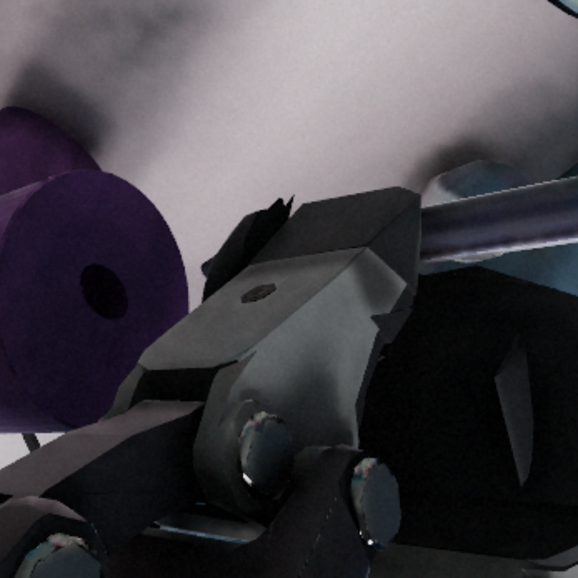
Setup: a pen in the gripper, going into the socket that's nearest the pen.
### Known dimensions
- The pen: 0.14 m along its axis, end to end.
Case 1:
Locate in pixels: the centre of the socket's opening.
(104, 291)
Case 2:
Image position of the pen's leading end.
(208, 272)
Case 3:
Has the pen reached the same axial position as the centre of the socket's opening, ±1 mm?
no
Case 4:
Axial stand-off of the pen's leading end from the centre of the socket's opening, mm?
22.0 mm
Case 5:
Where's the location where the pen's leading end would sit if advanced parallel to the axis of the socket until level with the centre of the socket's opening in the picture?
(135, 286)
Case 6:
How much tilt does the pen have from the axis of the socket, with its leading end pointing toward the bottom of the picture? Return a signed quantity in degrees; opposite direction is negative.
-1
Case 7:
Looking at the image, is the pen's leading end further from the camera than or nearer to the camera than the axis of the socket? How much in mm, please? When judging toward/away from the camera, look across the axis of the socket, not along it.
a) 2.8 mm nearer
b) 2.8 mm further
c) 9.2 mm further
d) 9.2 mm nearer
c
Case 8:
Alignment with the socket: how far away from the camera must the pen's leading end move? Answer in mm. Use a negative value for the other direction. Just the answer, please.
-9.2
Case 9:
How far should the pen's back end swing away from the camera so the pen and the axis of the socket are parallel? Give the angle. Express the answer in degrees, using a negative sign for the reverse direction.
5
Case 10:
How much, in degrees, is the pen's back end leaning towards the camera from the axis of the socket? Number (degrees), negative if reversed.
5
